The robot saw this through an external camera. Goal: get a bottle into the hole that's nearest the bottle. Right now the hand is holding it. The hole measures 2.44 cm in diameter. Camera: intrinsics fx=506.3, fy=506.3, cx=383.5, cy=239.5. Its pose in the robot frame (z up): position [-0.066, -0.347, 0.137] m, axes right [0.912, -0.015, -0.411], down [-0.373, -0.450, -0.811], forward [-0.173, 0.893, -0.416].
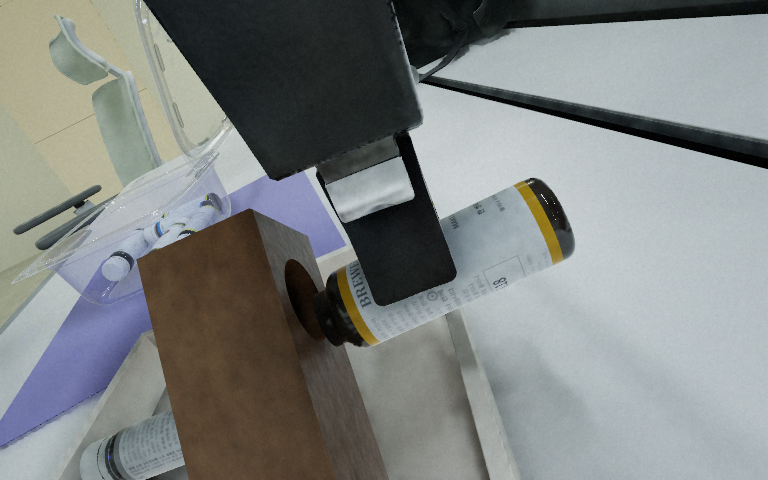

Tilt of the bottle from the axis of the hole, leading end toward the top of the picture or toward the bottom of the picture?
Down
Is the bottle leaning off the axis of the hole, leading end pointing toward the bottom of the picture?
Yes
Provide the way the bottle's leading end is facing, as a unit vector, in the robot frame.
[-1.00, -0.05, -0.04]
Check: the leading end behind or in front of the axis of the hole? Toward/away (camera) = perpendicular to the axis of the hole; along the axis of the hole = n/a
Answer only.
Behind
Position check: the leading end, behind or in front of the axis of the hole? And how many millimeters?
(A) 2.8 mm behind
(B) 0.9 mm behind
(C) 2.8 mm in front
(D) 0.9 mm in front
A
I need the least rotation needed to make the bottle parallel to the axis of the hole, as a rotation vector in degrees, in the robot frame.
[0, 2, -2]
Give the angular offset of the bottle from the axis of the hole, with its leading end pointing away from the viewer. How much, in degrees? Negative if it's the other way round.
-0.4
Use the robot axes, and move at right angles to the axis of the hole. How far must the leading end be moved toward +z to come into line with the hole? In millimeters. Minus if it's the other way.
7.9
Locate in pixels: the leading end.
[327, 319]
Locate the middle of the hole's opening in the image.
[306, 299]
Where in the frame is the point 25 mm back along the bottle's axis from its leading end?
[407, 283]
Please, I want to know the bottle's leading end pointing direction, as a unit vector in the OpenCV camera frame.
[-0.89, 0.43, 0.14]
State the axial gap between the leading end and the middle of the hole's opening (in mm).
2.4 mm
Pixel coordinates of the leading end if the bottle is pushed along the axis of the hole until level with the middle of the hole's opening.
[319, 322]
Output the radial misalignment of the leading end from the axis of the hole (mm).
7.9 mm
